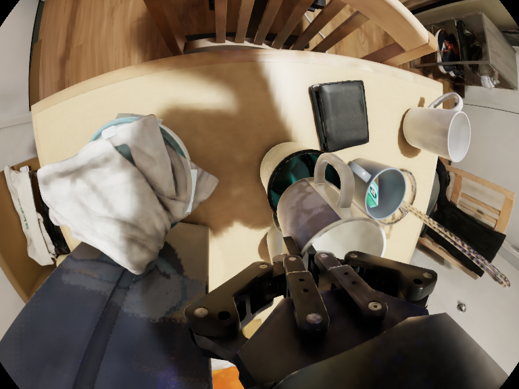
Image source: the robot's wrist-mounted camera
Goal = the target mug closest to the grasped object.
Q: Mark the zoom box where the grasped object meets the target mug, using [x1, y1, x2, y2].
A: [210, 110, 380, 280]
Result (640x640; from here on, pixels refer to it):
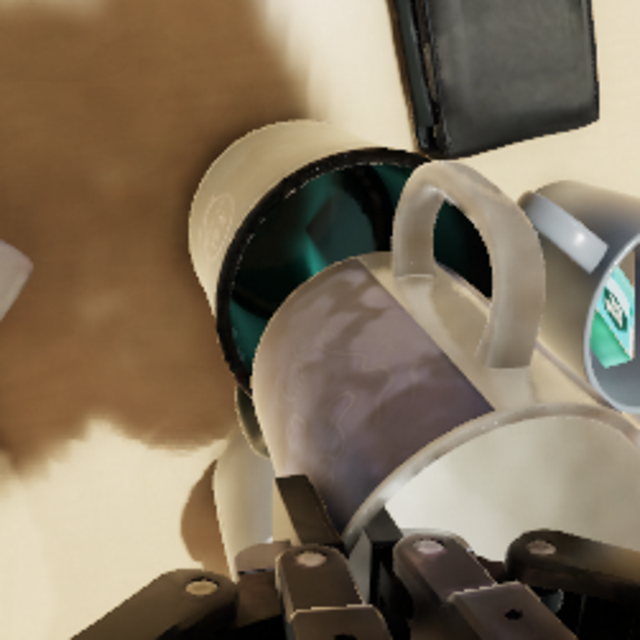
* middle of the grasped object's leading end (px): (375, 370)
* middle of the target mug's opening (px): (369, 302)
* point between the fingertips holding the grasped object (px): (314, 514)
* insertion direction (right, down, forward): [-0.14, -0.37, 0.92]
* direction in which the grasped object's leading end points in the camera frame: [-0.09, -0.38, 0.92]
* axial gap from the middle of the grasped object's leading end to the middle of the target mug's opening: 34 mm
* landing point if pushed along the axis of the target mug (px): (340, 327)
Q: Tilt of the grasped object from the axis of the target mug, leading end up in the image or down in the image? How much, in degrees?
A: up, 0.6°
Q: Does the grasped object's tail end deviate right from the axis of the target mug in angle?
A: no
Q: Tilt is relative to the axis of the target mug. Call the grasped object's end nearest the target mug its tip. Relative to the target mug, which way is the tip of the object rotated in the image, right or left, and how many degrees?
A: Right, 2.9 degrees
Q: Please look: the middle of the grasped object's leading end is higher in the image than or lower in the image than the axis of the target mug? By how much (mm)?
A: lower, 9 mm
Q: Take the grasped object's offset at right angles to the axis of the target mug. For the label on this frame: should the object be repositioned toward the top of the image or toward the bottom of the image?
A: Top
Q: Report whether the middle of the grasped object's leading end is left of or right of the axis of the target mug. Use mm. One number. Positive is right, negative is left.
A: -10
